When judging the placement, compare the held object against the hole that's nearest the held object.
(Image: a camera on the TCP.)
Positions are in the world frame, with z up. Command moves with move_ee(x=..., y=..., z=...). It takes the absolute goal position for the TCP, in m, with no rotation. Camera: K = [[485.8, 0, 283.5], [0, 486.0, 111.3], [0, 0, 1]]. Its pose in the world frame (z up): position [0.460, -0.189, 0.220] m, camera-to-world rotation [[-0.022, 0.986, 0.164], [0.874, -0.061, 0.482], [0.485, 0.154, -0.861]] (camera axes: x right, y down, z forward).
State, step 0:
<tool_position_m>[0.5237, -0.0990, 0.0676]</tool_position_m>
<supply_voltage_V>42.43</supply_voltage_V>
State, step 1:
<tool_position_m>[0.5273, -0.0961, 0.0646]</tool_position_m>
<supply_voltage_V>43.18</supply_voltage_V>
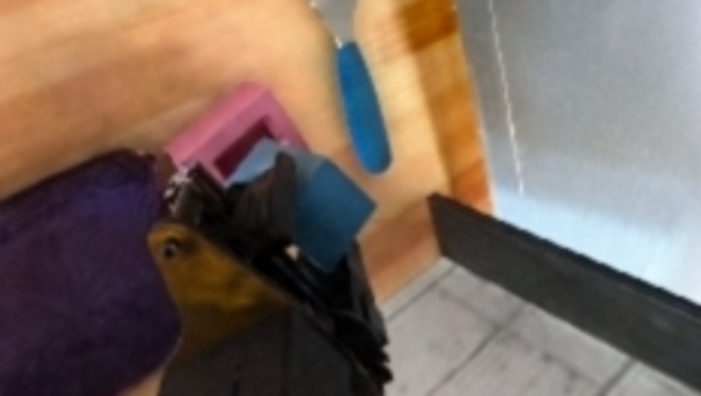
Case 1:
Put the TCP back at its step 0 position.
move_ee(x=0.5237, y=-0.0990, z=0.0676)
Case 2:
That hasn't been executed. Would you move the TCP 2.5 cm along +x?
move_ee(x=0.5523, y=-0.0961, z=0.0646)
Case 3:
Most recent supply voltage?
43.18 V
